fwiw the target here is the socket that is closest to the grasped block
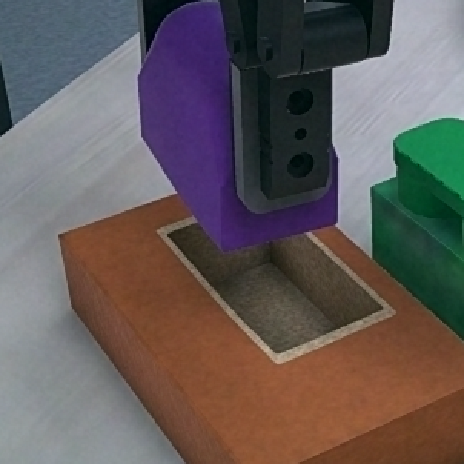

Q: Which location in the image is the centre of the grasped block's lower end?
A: (233, 181)
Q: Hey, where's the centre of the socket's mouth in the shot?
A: (269, 269)
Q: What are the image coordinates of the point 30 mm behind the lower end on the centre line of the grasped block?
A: (230, 77)
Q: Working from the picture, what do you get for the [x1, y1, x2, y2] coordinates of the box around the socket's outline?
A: [163, 196, 385, 356]
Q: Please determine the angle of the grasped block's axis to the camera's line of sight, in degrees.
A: 59°
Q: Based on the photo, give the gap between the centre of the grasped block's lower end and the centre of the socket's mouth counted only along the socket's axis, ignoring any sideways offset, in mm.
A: 31.6 mm
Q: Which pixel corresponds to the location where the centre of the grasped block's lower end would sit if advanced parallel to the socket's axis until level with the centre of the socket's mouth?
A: (242, 279)
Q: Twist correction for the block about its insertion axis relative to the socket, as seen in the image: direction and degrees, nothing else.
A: counterclockwise 6°
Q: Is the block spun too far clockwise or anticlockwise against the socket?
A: clockwise
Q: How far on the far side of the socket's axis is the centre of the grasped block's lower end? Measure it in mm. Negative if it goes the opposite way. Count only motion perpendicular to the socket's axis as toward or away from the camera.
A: -3.1
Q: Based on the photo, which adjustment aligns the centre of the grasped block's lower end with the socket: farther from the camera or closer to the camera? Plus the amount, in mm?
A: farther, 3.1 mm
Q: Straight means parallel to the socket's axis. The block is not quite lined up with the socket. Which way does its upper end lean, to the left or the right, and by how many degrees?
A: To the right, 4°
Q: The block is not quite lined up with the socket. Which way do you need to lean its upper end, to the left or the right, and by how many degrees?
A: To the left, 4°
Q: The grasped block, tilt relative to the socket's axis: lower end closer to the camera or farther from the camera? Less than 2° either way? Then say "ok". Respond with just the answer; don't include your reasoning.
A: ok
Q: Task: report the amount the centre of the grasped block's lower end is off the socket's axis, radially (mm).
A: 8.1 mm
